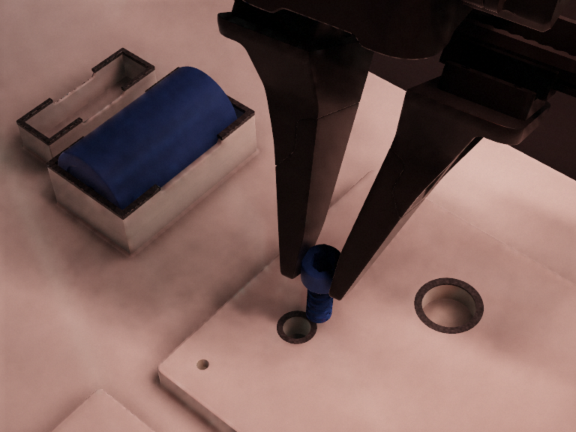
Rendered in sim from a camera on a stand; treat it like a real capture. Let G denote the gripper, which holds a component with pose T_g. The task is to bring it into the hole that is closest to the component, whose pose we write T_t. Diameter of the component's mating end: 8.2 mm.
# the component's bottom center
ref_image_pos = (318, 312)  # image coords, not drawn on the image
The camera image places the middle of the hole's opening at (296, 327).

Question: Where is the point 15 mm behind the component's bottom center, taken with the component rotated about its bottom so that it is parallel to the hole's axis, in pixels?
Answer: (318, 283)

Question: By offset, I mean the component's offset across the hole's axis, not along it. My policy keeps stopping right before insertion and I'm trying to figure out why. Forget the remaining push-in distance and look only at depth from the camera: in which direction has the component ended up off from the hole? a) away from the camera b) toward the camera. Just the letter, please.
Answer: a

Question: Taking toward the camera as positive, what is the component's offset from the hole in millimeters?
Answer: -3 mm

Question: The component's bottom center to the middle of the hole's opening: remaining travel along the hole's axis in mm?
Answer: 4 mm

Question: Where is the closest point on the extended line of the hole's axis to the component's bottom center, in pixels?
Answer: (296, 319)

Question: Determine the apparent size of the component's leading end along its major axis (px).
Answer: 26

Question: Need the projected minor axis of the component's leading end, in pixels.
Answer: 22

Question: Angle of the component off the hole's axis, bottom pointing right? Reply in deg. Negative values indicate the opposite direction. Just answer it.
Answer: -3

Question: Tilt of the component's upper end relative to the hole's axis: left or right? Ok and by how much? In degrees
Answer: 3° right

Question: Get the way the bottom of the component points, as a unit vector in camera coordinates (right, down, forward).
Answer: [-0.02, 0.62, 0.79]

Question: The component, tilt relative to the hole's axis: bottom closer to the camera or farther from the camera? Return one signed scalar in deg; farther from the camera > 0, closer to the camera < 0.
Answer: +3

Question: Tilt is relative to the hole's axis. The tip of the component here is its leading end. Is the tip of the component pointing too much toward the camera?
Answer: No

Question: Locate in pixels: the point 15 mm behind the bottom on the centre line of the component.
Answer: (321, 285)

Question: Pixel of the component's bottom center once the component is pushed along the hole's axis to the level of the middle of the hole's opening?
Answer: (318, 320)

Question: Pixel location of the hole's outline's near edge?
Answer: (296, 338)

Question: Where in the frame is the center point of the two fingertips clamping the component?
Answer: (320, 285)

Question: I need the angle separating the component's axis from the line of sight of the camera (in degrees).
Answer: 33
